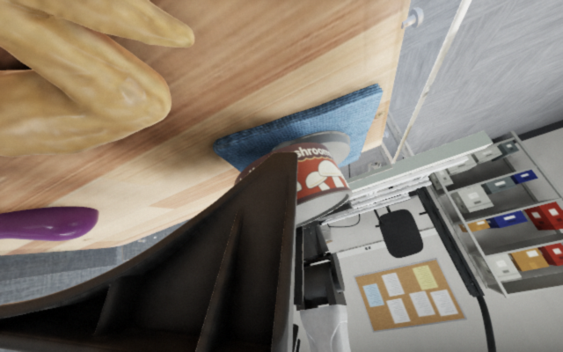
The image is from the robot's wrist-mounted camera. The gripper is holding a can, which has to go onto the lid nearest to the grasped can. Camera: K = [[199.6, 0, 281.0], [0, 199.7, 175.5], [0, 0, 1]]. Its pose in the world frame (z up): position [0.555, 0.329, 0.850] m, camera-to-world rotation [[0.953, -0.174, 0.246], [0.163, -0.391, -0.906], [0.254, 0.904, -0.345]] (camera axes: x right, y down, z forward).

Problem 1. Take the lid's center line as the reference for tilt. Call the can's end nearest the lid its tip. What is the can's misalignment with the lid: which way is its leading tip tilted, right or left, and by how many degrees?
Left, 7 degrees
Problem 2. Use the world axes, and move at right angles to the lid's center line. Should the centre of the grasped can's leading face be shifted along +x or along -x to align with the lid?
+x
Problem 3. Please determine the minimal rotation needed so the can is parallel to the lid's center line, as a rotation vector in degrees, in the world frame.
[5, -6, 0]
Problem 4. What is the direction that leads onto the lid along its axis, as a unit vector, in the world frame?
[0.00, 0.00, -1.00]
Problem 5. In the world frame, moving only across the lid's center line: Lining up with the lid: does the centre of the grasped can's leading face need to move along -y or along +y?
-y
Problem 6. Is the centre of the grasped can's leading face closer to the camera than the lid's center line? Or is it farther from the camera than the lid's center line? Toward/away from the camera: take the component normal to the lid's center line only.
closer
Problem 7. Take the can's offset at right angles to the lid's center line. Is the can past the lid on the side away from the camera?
No
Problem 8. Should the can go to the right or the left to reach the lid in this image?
The right
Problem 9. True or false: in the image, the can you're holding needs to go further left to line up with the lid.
False
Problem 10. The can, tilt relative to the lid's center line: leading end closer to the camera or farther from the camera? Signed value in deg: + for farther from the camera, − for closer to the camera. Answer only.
2
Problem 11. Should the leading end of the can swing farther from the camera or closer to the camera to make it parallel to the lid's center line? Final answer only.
closer
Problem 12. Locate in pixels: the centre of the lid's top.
x=311, y=164
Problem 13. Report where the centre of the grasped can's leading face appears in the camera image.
x=283, y=174
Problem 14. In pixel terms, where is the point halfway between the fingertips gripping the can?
x=291, y=178
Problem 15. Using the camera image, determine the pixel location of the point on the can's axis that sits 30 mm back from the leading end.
x=301, y=216
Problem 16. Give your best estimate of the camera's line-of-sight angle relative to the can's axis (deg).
67°
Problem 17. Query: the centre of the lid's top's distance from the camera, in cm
15.9 cm
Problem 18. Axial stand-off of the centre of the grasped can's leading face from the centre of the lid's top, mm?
10.2 mm
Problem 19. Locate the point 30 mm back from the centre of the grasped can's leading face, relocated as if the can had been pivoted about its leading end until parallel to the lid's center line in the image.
x=296, y=219
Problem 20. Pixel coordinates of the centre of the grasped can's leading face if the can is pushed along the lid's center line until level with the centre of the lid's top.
x=279, y=160
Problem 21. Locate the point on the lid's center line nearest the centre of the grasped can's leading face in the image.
x=315, y=176
